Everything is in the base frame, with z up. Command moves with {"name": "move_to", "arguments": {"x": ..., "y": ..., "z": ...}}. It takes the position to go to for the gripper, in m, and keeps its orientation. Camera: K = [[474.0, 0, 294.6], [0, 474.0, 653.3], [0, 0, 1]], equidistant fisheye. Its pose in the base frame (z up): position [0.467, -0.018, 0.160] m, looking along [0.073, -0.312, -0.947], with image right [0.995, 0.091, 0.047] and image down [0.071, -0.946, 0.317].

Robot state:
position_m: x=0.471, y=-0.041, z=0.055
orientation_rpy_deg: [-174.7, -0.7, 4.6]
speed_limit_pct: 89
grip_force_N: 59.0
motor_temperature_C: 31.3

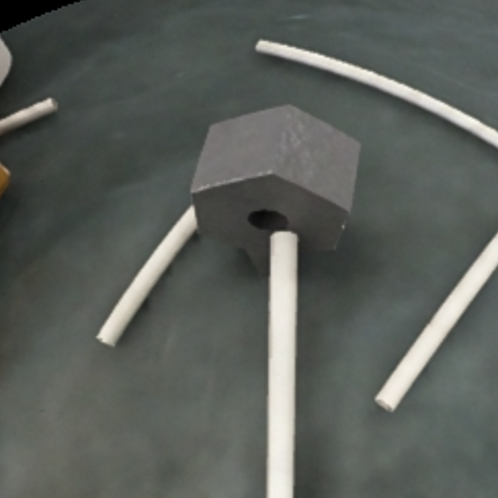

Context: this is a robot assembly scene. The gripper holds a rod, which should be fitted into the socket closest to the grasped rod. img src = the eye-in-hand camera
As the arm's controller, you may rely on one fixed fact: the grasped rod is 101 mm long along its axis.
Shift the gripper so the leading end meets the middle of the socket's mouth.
{"name": "move_to", "arguments": {"x": 0.467, "y": -0.039, "z": 0.058}}
